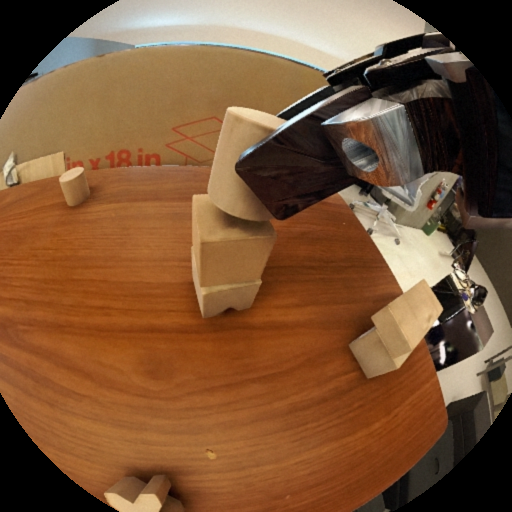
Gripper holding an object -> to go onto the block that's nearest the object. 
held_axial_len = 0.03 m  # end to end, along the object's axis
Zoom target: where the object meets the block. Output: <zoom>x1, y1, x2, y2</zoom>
<zoom>110, 80, 340, 310</zoom>
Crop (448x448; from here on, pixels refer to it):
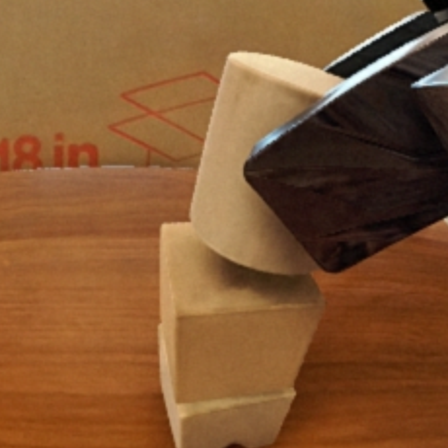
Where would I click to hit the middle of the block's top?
[238, 258]
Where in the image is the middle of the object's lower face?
[263, 227]
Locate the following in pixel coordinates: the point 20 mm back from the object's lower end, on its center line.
[298, 133]
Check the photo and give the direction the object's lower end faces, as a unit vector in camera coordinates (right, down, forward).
[-0.31, 0.63, 0.71]
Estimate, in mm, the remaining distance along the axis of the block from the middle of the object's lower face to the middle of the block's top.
7.9 mm
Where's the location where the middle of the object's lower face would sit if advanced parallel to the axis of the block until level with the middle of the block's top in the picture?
[256, 259]
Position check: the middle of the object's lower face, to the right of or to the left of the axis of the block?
right
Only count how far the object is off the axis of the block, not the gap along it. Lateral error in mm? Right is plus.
3.8 mm
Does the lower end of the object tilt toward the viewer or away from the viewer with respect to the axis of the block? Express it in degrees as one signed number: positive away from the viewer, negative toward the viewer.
-1
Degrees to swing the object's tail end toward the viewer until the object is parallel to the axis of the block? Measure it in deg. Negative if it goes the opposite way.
1
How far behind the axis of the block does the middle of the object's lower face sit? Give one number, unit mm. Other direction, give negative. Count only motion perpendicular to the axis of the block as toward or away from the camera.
0.8
